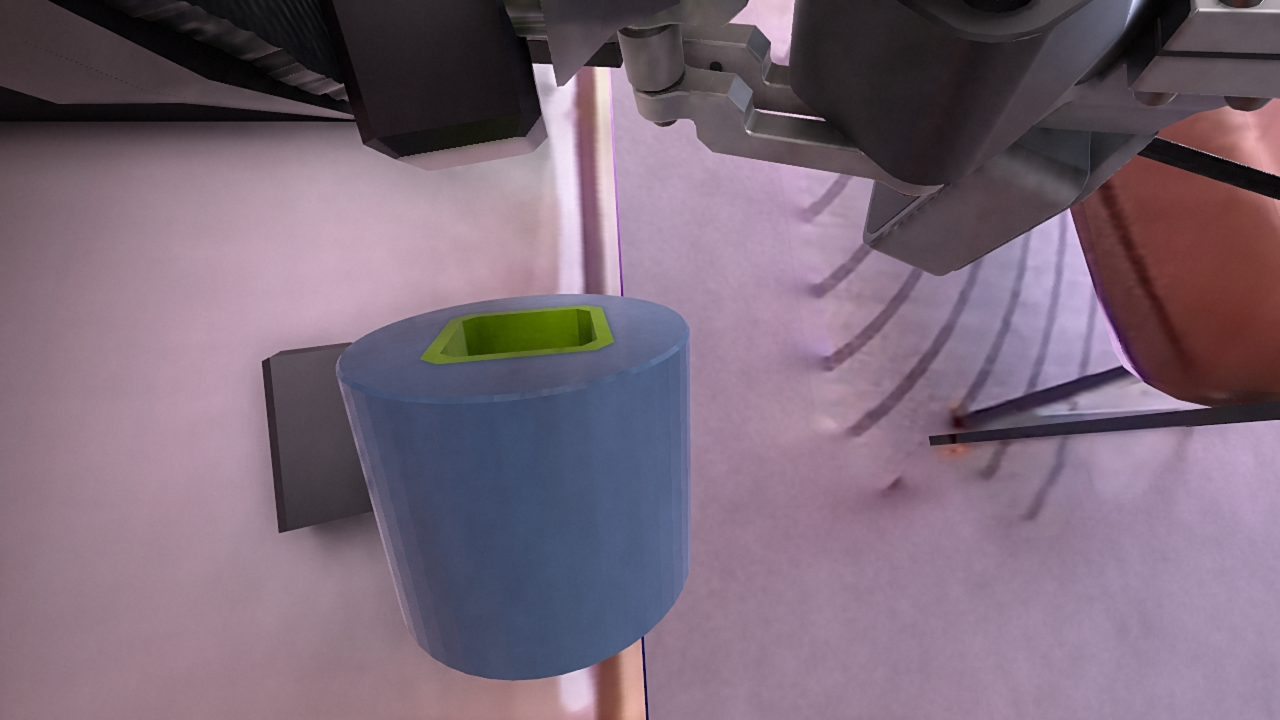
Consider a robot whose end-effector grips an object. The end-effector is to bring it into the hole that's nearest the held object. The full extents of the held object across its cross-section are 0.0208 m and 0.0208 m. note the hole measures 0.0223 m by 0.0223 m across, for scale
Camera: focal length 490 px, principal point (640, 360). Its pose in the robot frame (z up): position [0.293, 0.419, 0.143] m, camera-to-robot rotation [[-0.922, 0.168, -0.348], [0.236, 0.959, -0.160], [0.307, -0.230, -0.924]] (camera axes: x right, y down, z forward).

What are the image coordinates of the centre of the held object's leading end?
(471, 155)
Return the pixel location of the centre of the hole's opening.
(524, 329)
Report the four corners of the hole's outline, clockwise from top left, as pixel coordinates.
(464, 317), (589, 307), (598, 344), (436, 358)
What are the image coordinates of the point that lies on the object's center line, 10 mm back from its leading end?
(450, 72)
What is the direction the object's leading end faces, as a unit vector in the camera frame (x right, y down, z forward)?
[0.18, 0.94, 0.29]
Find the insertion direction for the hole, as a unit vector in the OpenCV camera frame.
[0.04, 0.94, 0.34]
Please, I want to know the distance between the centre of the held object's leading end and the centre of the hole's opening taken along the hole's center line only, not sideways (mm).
26
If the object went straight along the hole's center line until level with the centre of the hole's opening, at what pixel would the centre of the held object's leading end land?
(498, 339)
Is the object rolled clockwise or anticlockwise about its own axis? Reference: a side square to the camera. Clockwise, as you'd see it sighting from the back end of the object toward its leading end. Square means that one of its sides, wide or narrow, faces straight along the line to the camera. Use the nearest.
clockwise
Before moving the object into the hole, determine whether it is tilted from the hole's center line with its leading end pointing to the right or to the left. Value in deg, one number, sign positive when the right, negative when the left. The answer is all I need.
7
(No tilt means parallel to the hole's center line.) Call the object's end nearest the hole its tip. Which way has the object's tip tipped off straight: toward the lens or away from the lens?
Toward the lens, by 5°.
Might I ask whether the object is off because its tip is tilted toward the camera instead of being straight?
Yes
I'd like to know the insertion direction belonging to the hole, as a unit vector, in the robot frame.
[0.00, 0.85, -0.52]
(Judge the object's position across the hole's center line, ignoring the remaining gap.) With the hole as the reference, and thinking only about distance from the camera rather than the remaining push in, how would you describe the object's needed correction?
Further from the camera
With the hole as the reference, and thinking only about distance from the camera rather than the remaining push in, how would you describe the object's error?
Closer to the camera than the target
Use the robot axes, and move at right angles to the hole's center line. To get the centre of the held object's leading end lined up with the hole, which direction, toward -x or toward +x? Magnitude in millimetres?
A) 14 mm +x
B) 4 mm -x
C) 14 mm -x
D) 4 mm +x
B
